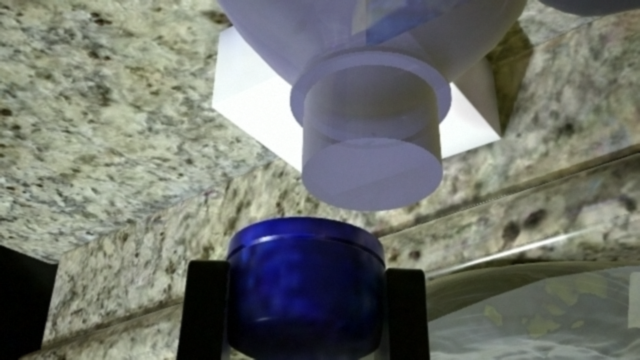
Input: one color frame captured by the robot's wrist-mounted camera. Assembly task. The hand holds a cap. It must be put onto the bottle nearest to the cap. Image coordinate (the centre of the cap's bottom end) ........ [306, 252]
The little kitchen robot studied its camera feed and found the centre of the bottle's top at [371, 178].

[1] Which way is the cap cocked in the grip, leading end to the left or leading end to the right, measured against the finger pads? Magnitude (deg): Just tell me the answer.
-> Right, 1°
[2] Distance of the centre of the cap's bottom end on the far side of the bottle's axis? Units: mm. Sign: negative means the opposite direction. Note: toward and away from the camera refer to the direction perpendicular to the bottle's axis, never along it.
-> 14.9
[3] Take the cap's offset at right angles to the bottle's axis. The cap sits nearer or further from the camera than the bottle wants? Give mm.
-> Further, 14.9 mm.
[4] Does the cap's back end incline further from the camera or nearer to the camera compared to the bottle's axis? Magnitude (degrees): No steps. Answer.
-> 0°
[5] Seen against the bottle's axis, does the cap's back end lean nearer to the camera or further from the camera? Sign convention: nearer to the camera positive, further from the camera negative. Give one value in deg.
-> 0
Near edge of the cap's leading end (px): [303, 216]
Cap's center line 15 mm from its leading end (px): [303, 326]
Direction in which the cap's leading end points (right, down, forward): [0.03, -0.86, 0.51]
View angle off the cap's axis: 65°
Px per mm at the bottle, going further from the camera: 2.8
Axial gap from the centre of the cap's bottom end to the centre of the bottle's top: 8.2 mm
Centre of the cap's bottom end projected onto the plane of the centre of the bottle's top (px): [307, 216]
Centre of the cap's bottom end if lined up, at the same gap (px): [373, 217]
